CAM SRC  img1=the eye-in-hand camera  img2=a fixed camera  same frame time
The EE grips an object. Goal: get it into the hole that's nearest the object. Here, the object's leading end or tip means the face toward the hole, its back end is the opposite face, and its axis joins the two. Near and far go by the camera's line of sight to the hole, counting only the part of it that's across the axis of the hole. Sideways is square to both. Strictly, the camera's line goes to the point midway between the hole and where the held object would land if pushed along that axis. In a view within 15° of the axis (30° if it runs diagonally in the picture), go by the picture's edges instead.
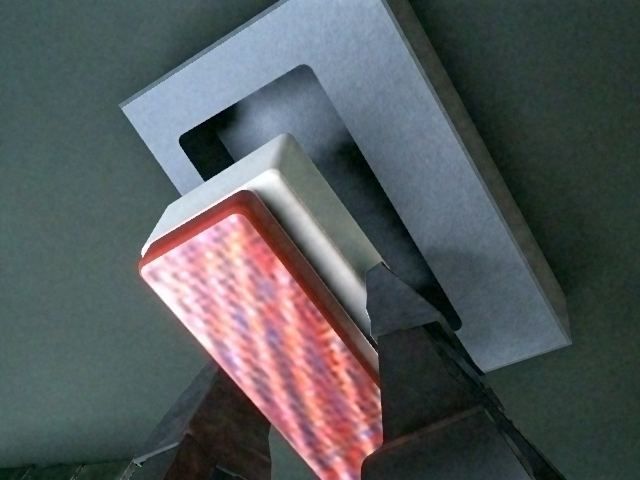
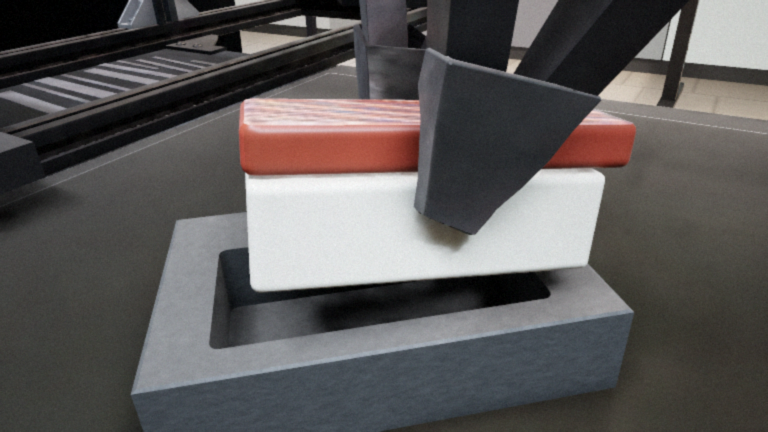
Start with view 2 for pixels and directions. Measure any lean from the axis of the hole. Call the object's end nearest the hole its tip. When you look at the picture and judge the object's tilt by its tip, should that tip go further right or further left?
The tip should go further right.

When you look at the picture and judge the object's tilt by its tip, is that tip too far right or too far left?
The tip is too far left.

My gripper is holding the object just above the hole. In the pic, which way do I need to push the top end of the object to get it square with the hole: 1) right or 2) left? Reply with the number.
2

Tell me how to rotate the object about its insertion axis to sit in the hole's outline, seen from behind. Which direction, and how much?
Clockwise, 2 degrees

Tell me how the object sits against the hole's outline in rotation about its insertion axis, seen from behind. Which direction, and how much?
Counterclockwise, 2 degrees

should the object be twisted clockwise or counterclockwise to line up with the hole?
clockwise

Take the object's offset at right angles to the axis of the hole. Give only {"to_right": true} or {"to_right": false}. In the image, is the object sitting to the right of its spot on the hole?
{"to_right": true}

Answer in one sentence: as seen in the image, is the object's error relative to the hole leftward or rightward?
Its error is rightward.

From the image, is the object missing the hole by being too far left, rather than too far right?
No

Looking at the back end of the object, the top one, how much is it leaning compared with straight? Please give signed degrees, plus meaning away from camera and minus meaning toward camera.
+7°

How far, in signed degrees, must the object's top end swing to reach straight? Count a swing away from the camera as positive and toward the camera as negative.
-7°

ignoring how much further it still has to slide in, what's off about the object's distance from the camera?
it's too close
